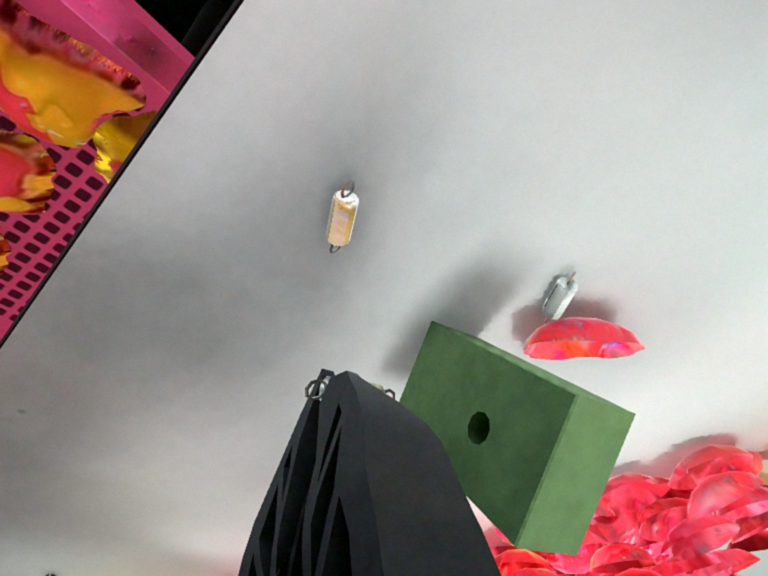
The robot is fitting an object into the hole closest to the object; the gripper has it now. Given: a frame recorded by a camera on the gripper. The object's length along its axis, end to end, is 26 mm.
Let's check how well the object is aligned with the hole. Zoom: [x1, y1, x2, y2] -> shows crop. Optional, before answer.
[260, 240, 540, 520]
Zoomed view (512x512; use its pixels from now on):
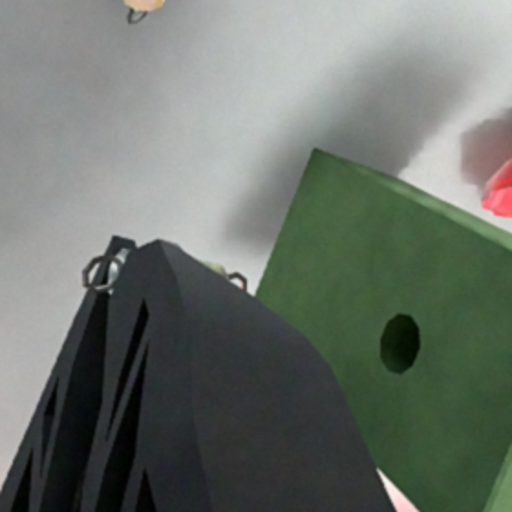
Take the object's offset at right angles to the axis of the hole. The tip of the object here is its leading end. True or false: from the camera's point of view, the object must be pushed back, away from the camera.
True
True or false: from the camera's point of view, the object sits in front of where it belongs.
True
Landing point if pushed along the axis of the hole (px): (406, 335)
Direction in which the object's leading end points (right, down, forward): [0.82, 0.23, 0.53]
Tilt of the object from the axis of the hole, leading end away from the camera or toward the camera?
Away
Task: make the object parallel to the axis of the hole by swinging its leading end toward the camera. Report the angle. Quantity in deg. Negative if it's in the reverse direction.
5
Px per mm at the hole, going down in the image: 6.4
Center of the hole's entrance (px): (399, 343)
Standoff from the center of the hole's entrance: 31 mm
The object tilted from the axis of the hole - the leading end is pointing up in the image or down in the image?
Up
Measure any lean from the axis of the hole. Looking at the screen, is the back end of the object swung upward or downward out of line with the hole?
downward
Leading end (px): (246, 292)
